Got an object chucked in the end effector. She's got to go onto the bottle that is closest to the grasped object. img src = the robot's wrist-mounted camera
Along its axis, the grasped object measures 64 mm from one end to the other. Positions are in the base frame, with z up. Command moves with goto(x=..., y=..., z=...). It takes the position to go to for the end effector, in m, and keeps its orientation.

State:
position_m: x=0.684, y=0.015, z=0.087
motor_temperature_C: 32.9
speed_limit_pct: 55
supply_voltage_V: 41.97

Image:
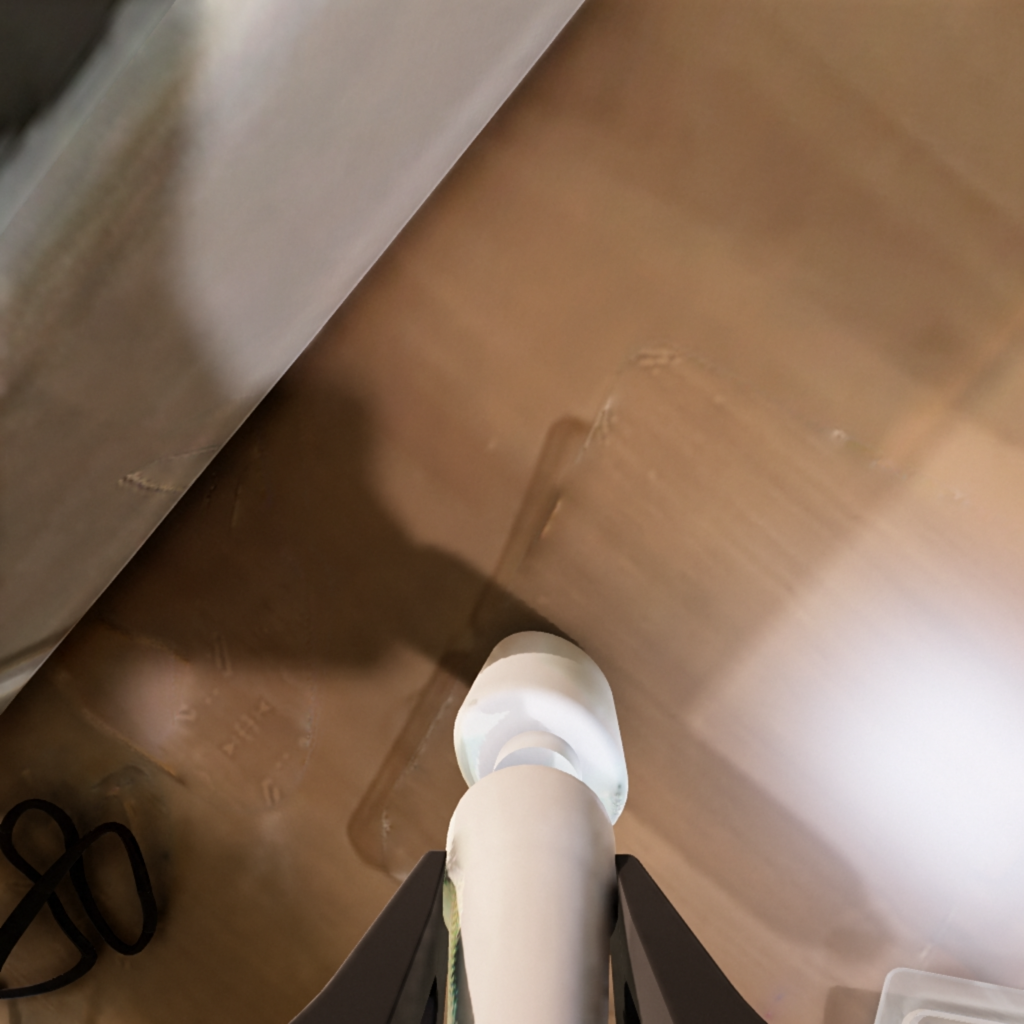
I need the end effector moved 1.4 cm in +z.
goto(x=0.684, y=0.015, z=0.101)
